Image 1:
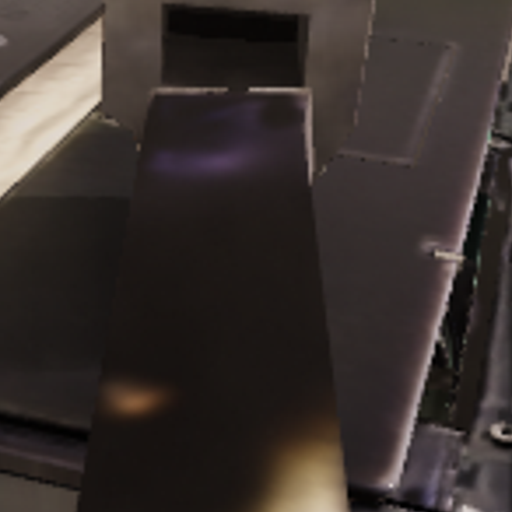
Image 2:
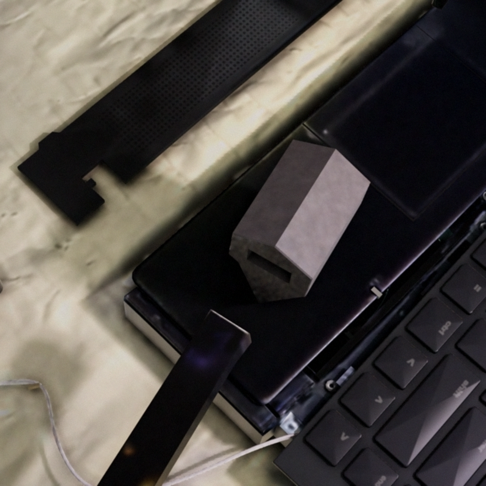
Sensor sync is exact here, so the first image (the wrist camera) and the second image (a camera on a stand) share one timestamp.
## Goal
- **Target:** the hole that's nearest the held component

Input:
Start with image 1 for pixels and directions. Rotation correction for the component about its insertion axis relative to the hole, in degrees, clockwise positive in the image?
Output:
+7.0

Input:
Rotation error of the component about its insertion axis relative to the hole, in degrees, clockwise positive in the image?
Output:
-7.0

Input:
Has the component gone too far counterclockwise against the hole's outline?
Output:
Yes
